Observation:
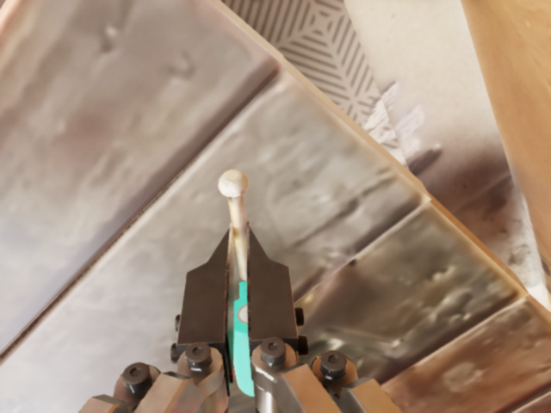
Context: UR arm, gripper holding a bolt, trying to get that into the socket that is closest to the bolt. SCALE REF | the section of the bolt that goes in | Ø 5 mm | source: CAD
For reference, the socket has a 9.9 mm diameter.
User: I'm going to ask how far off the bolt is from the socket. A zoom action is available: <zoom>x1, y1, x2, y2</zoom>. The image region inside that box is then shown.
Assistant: <zoom>150, 190, 330, 370</zoom>
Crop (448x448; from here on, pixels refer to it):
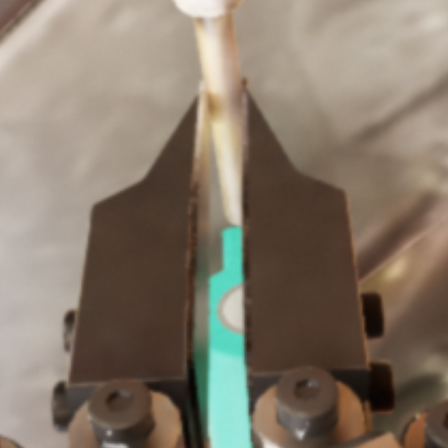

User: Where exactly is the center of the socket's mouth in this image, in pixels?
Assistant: [253, 307]

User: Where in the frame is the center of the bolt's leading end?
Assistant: [241, 213]

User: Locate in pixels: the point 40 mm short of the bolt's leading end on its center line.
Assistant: [217, 42]

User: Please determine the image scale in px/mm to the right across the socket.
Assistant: 6.1

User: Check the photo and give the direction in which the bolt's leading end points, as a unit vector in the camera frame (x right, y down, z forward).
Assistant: [0.04, 0.66, 0.75]

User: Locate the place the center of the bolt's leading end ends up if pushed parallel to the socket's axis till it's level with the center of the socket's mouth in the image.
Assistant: [254, 307]

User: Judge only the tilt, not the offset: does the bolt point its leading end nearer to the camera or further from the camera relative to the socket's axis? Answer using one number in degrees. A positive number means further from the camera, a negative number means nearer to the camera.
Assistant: 15
